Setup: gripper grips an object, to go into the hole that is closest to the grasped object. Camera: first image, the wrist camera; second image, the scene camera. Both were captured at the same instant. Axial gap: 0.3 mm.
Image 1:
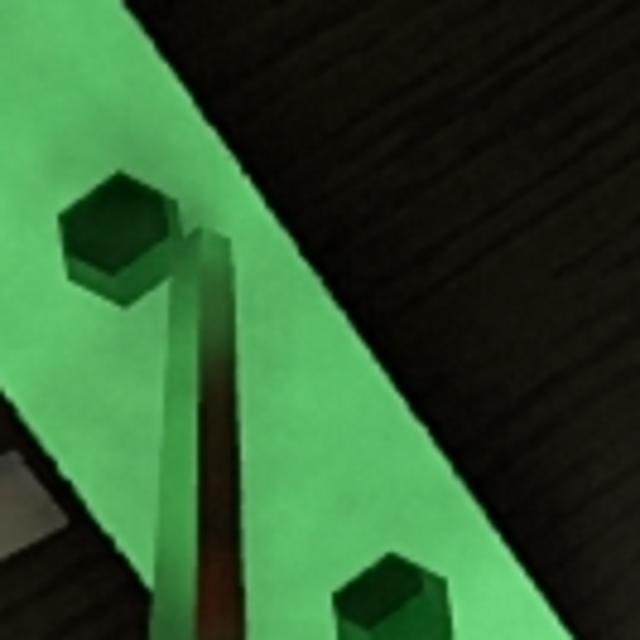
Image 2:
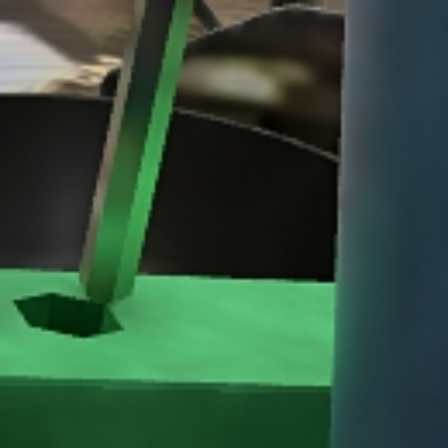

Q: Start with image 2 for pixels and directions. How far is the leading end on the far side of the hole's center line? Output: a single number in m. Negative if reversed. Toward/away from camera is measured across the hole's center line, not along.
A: 0.005

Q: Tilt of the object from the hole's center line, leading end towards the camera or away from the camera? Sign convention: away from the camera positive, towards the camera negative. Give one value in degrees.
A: 3.8

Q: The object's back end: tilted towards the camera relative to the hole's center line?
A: Yes

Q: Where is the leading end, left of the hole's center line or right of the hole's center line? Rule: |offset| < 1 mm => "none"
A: Right

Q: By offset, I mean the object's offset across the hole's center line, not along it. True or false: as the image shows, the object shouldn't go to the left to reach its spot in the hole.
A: False
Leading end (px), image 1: [202, 256]
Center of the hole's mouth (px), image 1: [122, 240]
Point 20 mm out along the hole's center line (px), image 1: [146, 291]
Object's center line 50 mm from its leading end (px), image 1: [238, 434]
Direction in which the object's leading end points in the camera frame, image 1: [-0.05, -0.18, 0.98]
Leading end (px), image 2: [103, 295]
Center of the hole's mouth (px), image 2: [67, 315]
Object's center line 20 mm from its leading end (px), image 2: [145, 70]
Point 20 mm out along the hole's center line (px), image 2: [110, 82]
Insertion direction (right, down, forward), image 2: [-0.19, 0.94, 0.27]
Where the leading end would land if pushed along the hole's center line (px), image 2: [102, 298]
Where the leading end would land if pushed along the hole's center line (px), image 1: [202, 255]

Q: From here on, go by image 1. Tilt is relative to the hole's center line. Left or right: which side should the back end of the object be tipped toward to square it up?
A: Right

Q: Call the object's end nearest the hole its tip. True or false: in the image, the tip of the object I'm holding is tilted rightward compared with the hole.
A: True
